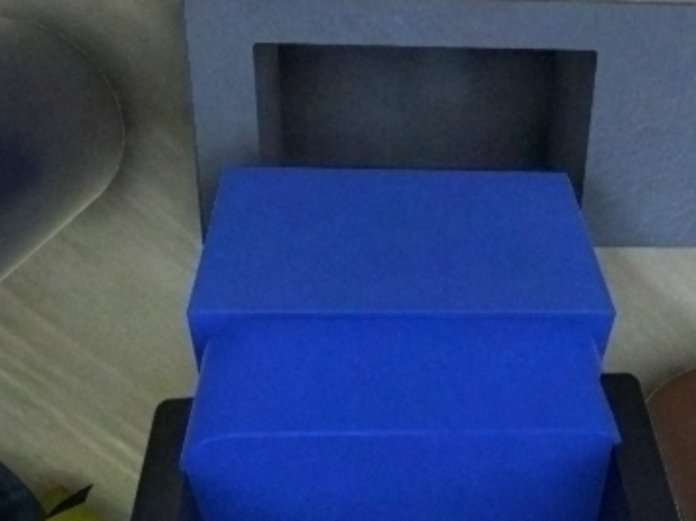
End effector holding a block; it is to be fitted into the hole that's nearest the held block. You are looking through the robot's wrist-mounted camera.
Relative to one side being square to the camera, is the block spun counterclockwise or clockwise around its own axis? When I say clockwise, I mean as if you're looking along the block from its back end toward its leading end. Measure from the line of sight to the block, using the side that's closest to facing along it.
Clockwise
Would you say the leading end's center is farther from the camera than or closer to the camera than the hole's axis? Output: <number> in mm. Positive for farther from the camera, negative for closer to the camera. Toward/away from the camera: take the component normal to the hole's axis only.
+18.4
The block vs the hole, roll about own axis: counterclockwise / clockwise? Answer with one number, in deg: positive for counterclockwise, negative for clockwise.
-1
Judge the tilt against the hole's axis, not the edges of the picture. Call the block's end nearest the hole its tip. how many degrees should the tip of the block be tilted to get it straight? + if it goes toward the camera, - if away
-17°
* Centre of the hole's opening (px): x=425, y=132
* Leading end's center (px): x=396, y=237
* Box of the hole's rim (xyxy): [252, 42, 598, 213]
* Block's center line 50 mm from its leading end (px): x=406, y=447
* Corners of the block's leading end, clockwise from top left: x=222, y=166, x=568, y=172, x=542, y=296, x=240, y=295
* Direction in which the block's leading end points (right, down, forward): [-0.06, -0.65, 0.76]
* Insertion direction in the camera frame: [-0.06, -0.39, 0.92]
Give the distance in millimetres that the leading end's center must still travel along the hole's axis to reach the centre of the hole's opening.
Can't tell exactly when looking along the axis: probably 0 to 11 mm. A side view would help.
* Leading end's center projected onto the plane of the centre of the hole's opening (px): x=396, y=227
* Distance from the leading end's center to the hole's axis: 20.1 mm
